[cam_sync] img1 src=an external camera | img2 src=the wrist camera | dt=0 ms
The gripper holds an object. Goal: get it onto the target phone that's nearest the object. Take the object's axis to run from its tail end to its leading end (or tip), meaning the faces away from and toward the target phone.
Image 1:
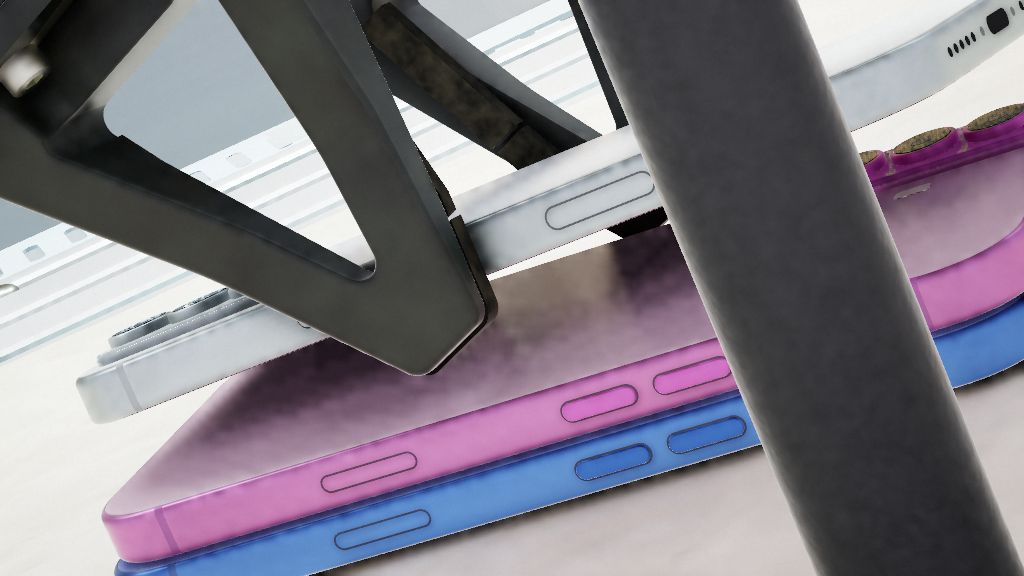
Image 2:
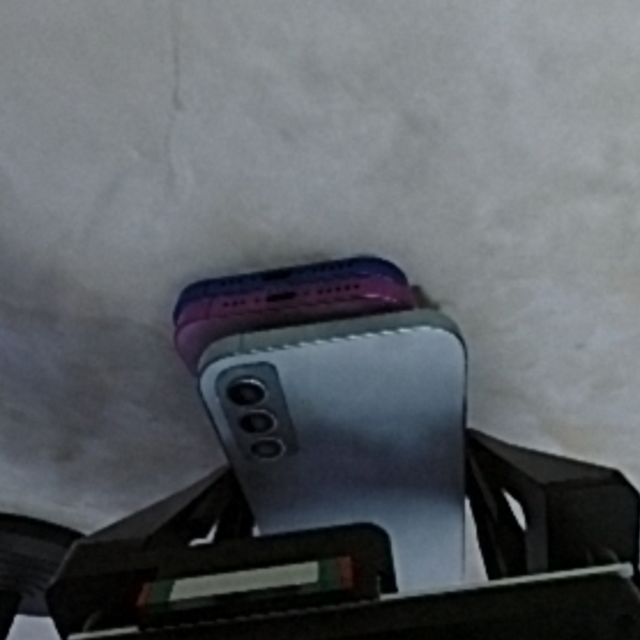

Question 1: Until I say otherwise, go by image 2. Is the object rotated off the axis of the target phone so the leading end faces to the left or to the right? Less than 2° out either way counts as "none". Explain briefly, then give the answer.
Leading end at [356, 482]
10 mm back along its center line: [359, 509]
If it were straight, that would be at [355, 510]
The difference has a component of 3.3 px to the right
At about 3.05 px/mm, that's 3.3 / 3.05 = 1.1 mm
Its tail end leans asin(1.1 / 10) = 6° that way, so its leading end points to the left
=> Left
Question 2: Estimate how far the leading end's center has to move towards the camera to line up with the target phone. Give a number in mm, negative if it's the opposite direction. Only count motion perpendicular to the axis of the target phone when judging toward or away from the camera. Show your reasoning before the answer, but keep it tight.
Image 2: leading end at [356, 482], target phone at [341, 453]
Image 1: leading end at [568, 222], target phone at [585, 308]
Let g be the gap along the axis, d the offset away from image 2's camera, and s the offset to the right in image 2
s ≈ 5.7 mm
In image 2 it looks 9.5 mm out along the axis: 0.85 g + 0.52 d - 0.01 s = 9.5
In image 1 it looks 2.6 mm across the axis (right is positive): 0.8 d + 0.59 s = 2.6
Solving: g = 11.8 mm, d = -1.0 mm
=> -1.0
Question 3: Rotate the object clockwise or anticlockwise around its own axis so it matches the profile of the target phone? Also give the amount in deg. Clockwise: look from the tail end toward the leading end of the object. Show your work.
Across its leading end, its midline runs from [253, 496] to [460, 469]
Matched to the target phone, that would run from [256, 502] to [460, 463]
So it's rolled about 6° clockwise
=> Anticlockwise, 6°
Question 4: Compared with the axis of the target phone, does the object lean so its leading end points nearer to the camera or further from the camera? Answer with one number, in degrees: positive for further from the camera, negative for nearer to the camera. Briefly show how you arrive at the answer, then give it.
If it were straight, the object would be seen about 61° from end-on
It's seen about 56° from end-on
Its tail end leans 61 - 56 = 5° nearer to the camera, so its leading end points further from the camera
=> 5
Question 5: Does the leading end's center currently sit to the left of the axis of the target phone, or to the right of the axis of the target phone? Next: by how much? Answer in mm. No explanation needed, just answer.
Right, 5.7 mm
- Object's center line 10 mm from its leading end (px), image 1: [541, 160]
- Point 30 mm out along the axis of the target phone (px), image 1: [507, 123]
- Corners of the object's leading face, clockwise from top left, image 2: [187, 339], [462, 300], [460, 571], [293, 591]
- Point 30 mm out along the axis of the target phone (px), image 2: [336, 535]
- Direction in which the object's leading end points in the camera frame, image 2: [-0.07, -0.65, 0.75]
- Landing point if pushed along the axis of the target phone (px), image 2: [357, 452]
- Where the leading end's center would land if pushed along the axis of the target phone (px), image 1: [598, 293]
